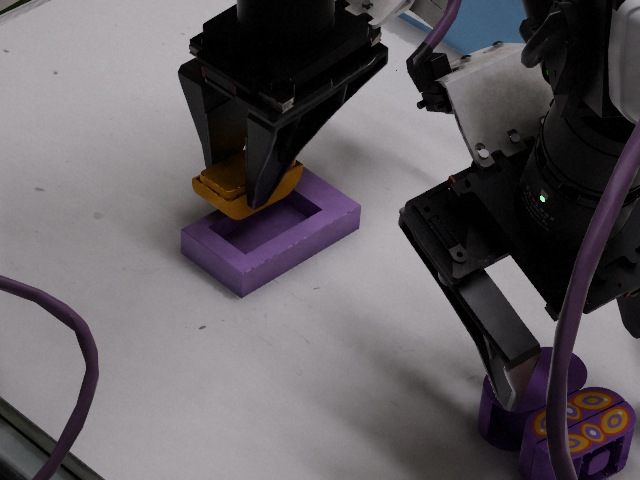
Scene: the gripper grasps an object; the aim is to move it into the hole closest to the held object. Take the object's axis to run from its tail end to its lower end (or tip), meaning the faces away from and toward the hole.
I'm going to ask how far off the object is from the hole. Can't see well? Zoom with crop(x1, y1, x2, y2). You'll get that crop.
crop(110, 80, 390, 360)
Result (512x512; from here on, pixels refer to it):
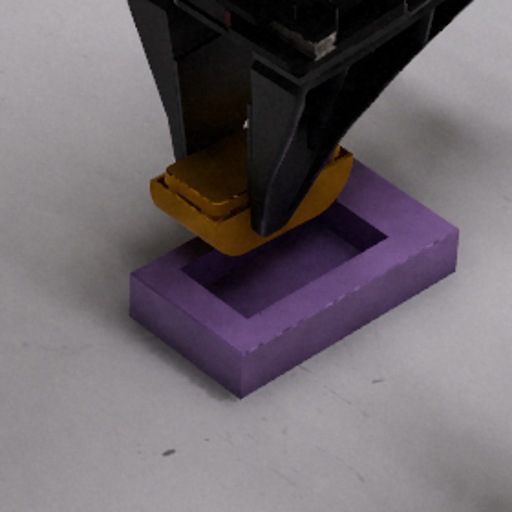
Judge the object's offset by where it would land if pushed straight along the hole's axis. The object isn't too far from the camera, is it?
Yes, it is.
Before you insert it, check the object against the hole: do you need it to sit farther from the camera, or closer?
Closer
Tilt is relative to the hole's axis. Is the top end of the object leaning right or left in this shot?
Right.
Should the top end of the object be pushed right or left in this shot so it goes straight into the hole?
Left.
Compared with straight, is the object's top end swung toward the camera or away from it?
The top end is swung away from the camera.
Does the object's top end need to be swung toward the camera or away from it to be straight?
The top end needs to be swung toward the camera.
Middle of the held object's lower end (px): [249, 212]
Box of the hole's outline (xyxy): [178, 189, 389, 319]
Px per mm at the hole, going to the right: 3.0
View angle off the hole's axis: 50.2°
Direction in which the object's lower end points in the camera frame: [-0.09, 0.79, 0.61]
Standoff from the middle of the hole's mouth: 1.3 mm
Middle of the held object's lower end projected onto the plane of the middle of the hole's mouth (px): [248, 215]
